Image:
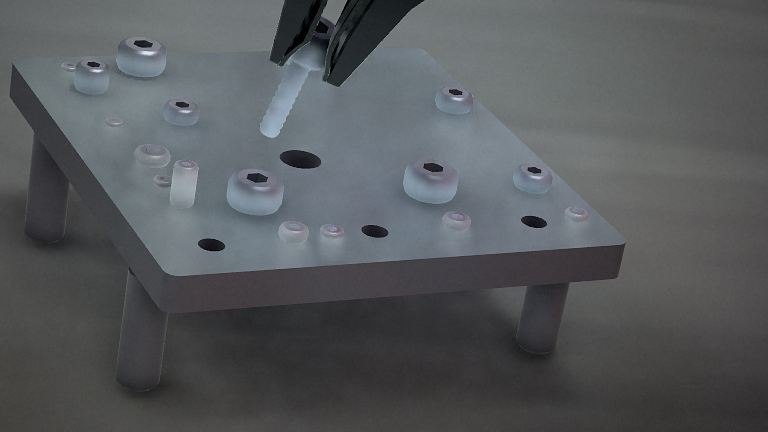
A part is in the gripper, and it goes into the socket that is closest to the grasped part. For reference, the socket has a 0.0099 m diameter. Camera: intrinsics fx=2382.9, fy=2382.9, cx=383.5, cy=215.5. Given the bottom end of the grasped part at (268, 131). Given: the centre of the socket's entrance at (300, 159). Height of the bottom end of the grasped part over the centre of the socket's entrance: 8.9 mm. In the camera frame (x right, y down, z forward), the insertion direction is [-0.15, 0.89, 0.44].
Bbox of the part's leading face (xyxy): [258, 124, 278, 138]
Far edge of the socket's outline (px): (301, 150)
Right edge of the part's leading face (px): (278, 135)
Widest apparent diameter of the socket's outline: 42 px
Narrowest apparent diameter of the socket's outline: 18 px
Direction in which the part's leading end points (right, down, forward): [-0.39, 0.72, 0.57]
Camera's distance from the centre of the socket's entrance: 56.1 cm
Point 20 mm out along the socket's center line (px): (312, 81)
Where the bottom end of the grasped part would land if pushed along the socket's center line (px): (263, 166)
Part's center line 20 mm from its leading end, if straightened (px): (280, 51)
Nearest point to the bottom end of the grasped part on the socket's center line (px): (305, 125)

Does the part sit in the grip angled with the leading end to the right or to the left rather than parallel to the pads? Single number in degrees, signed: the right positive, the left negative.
1

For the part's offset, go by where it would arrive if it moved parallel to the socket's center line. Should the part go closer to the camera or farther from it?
Farther

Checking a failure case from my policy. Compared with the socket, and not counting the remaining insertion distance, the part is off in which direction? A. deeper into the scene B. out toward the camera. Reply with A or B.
B

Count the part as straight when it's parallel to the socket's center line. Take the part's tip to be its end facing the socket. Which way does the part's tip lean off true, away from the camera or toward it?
Away

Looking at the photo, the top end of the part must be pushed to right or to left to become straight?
left

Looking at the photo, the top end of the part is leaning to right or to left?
right
